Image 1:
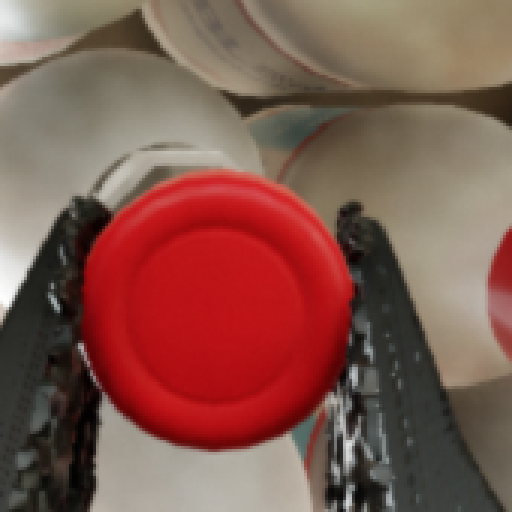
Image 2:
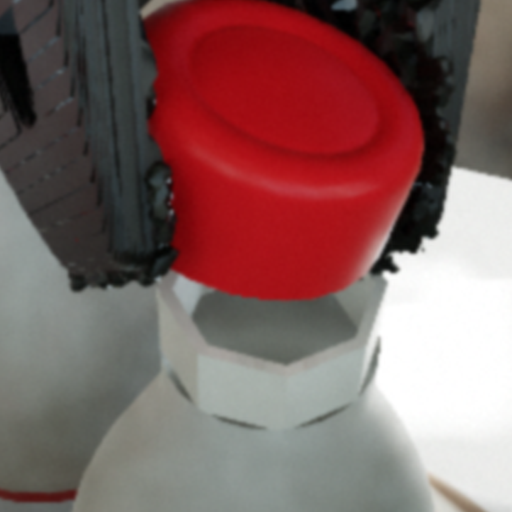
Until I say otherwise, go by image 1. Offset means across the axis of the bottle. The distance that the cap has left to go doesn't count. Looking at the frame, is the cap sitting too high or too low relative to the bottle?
Too low
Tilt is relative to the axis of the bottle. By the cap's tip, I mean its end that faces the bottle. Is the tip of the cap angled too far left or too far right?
Too far right
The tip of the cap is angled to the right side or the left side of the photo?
It is angled to the right side.
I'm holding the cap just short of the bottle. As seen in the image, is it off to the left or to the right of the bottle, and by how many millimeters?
To the right, 1.3 mm
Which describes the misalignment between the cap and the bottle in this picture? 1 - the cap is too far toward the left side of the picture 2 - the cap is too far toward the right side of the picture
2
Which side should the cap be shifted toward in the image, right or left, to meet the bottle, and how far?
Left, 1.3 mm
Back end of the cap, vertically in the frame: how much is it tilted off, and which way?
1.9°, up
